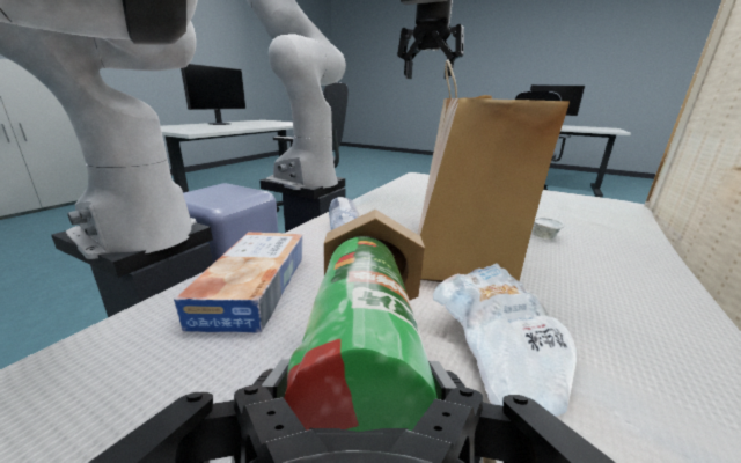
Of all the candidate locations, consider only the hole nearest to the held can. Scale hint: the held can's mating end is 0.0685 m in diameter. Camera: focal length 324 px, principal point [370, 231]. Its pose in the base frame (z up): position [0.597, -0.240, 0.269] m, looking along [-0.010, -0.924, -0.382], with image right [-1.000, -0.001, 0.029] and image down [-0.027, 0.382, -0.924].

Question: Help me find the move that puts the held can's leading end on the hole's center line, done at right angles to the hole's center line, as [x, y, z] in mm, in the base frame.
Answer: [-10.6, 0.0, -7.1]
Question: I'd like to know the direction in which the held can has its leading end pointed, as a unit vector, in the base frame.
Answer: [0.01, -0.98, -0.19]
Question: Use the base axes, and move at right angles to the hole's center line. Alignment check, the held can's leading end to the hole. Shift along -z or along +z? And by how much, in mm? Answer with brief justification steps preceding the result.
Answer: Move right ≈ 10.6 mm, along [-1.00, 0.00, 0.01]
Move farther from the camera ≈ 7.3 mm, along [-0.01, 0.00, -1.00]
z: 10.6 × 0.01 + 7.3 × -1.0 = -7.2 mm
So: -z, 7.2 mm
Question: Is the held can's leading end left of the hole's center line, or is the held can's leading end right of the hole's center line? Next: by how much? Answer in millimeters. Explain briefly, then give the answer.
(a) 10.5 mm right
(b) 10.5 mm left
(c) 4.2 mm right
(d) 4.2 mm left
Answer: Leading end at [362, 268], hole at [372, 271]
Gap along the axis ≈ 8.0 mm
Pushed straight in, it lands at [362, 265]
Its miss has a component of 10.1 px left
Scale that way ≈ 0.96 px/mm
Offset = 10.1 / 0.96 = 10.5 mm
So: b
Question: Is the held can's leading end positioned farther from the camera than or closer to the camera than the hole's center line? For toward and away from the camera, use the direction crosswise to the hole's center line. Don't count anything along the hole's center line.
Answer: closer
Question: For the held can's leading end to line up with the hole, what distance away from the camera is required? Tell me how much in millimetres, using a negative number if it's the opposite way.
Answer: 7.3
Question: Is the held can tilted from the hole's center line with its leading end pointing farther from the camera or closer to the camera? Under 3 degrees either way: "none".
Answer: farther
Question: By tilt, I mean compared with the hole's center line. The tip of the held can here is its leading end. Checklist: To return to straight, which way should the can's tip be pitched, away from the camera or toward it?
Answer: The tip should be pitched 11° toward the camera.
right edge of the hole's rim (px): [408, 272]
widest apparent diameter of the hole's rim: 71 px
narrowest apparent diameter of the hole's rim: 62 px
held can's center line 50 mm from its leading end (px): [362, 286]
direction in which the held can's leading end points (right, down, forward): [-0.02, -0.20, 0.98]
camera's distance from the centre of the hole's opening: 34.2 cm
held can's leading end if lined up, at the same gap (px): [372, 275]
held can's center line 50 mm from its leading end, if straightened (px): [361, 296]
